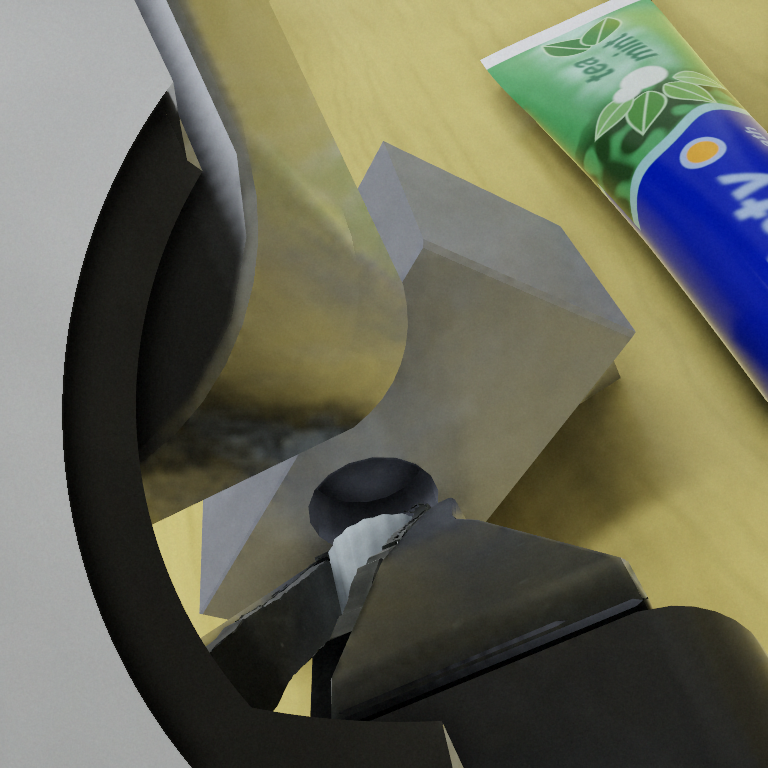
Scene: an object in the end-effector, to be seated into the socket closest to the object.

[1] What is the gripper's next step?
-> Swing the object's tail end 5 degrees towards the camera, pivoting on its leading end. Move the object 0.46 cm towards the camera. Then slide it straight in.
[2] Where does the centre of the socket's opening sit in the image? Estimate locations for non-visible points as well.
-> (374, 506)
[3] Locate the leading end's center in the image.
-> (383, 547)
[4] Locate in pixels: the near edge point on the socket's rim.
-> (364, 458)
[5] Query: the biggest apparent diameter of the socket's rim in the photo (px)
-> 130 px
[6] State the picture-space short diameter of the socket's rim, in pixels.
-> 92 px
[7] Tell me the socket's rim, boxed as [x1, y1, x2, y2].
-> [309, 457, 438, 551]
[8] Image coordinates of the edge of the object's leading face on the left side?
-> (328, 559)
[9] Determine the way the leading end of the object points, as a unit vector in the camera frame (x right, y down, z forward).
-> [-0.17, -0.66, 0.73]
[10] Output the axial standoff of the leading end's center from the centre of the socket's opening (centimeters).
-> 0.45 cm
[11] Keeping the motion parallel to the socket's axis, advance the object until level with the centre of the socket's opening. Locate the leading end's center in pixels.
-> (379, 526)
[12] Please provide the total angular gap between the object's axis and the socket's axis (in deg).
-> 6 degrees
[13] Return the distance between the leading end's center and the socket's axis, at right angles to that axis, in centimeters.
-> 0.46 cm
